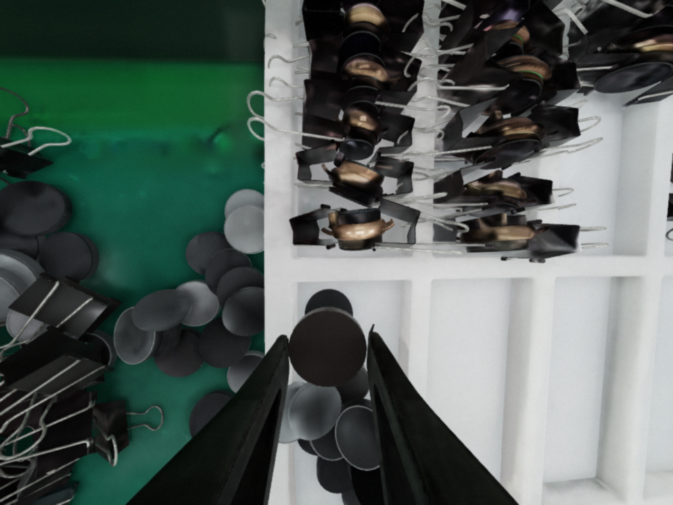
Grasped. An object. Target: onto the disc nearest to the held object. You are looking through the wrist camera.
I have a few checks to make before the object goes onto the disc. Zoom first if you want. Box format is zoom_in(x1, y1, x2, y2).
zoom_in(260, 210, 430, 380)
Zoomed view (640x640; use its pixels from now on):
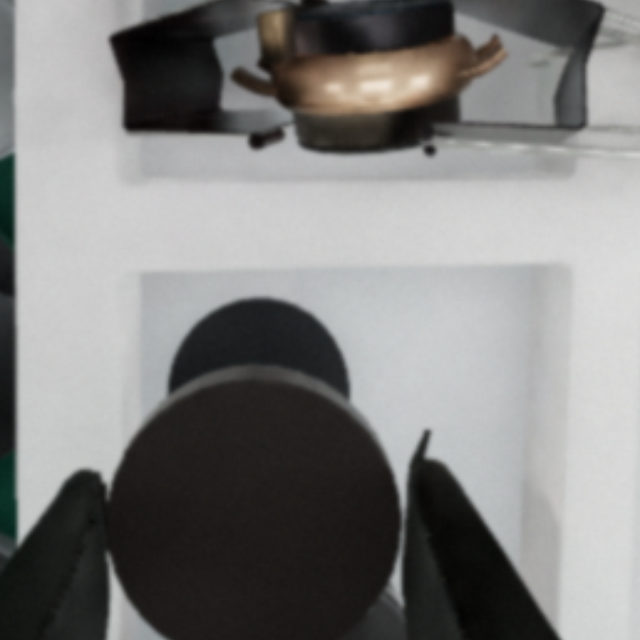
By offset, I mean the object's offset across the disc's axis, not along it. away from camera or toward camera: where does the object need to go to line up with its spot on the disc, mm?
away from camera, 13.4 mm
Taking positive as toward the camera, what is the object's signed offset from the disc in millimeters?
+13.4 mm
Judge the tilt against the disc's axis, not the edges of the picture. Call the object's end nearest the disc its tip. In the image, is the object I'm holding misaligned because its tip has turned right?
Yes
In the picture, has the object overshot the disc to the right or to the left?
It has overshot to the left.
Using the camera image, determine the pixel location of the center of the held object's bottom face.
(255, 498)
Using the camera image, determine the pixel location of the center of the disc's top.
(260, 394)
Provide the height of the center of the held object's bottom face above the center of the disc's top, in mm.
76.7
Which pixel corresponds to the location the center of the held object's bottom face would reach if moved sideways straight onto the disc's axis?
(298, 595)
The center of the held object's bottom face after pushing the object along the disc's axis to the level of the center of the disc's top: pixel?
(235, 337)
